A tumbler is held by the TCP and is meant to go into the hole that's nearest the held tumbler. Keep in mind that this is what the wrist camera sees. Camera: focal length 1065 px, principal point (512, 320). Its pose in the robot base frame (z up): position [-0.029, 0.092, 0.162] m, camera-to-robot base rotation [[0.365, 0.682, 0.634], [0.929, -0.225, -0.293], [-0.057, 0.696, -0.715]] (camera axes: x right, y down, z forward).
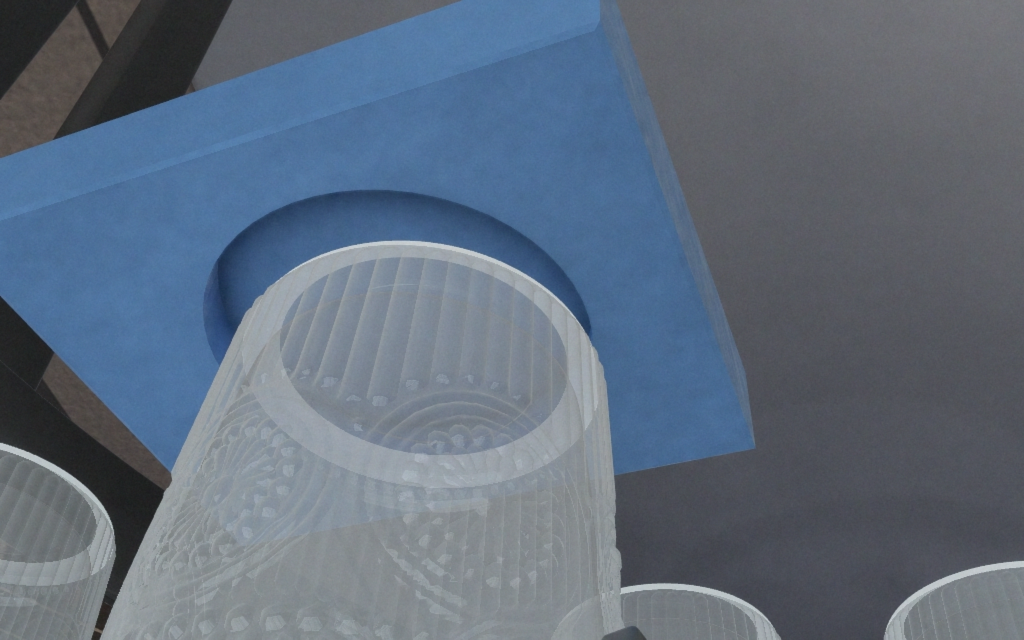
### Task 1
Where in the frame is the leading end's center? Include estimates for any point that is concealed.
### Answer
(423, 365)

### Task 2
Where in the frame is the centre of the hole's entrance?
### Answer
(398, 345)

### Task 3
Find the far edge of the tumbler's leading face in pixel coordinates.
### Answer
(405, 465)

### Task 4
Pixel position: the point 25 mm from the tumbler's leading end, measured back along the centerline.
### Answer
(405, 472)

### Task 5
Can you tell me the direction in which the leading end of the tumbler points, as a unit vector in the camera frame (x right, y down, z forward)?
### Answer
[0.07, -0.70, 0.71]

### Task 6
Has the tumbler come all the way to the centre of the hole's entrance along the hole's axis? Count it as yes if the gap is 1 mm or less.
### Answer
no

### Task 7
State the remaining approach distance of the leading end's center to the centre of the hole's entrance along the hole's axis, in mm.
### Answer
4.1 mm

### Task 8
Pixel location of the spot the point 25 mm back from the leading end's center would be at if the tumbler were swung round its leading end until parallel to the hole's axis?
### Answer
(406, 471)

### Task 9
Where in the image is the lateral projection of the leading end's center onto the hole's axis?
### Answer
(395, 361)

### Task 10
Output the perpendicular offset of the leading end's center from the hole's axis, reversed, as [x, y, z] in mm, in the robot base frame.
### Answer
[-2.6, -4.7, 0.0]

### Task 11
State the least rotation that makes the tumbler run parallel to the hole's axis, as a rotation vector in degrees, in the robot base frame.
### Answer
[-1, 0, 0]

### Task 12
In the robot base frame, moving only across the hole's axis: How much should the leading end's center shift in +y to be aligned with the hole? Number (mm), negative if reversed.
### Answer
-4.7

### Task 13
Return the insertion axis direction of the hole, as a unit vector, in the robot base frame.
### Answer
[0.00, 0.00, -1.00]

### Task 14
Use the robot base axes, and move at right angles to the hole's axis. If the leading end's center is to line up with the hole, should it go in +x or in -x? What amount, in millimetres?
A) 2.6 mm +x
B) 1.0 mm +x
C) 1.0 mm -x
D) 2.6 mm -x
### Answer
D

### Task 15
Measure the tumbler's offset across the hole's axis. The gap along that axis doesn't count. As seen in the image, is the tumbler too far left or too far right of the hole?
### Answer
Too far right

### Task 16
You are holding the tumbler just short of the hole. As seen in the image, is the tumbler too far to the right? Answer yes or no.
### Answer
Yes

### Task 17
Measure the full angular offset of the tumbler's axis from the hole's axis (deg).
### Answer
1
